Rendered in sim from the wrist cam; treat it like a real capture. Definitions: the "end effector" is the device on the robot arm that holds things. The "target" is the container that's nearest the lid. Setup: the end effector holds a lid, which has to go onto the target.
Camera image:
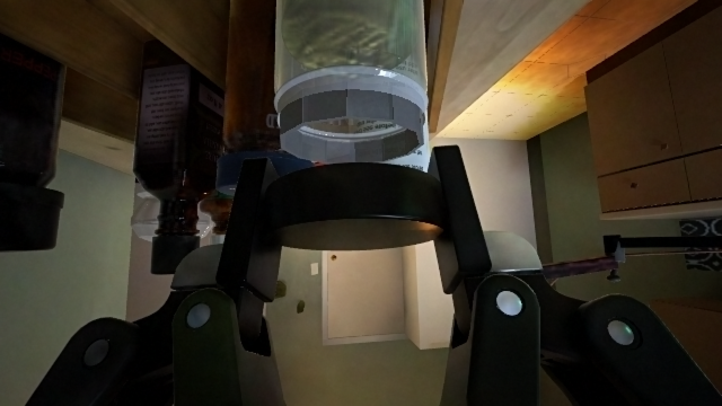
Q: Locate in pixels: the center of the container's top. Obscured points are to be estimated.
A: x=352, y=146
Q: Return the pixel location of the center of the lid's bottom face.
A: x=354, y=197
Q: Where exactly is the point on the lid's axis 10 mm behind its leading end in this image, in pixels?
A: x=355, y=230
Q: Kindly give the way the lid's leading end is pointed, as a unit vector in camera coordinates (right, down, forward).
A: [-0.04, -0.96, 0.29]
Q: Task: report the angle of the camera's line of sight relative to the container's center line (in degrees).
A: 71.5°
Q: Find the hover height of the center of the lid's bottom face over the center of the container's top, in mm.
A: 16 mm
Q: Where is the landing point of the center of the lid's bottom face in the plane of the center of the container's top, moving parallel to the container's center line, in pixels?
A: x=353, y=143
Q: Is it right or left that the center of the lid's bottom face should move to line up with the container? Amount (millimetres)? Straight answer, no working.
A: 0 mm
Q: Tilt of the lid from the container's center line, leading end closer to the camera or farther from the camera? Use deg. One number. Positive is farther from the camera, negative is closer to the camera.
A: 9.1
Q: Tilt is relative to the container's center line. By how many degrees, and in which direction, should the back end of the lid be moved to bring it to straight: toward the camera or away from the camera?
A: 9.1°, away from the camera
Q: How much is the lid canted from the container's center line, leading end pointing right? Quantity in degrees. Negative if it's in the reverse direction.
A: -0.5
